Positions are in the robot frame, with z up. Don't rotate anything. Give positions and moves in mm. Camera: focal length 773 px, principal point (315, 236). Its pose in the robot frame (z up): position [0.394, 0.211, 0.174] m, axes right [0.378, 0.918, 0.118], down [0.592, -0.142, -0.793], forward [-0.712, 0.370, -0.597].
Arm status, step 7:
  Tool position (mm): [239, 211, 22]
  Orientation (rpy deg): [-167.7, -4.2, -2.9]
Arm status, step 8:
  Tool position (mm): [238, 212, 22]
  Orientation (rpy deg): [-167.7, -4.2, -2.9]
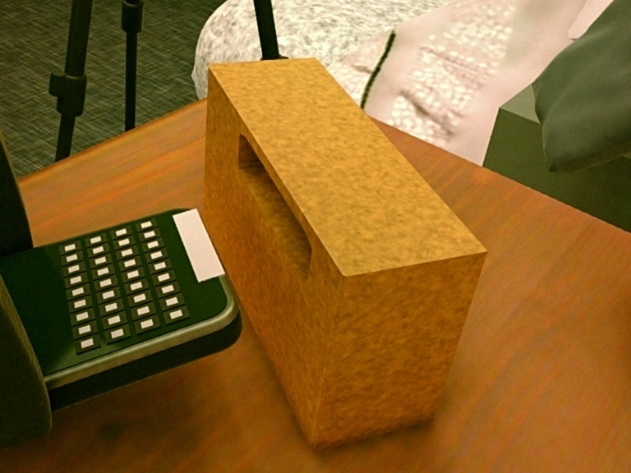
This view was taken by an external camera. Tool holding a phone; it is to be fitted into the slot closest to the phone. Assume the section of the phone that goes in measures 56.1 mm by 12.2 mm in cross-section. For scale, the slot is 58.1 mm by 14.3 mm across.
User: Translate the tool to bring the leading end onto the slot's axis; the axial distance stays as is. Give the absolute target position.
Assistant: [230, 212, 35]
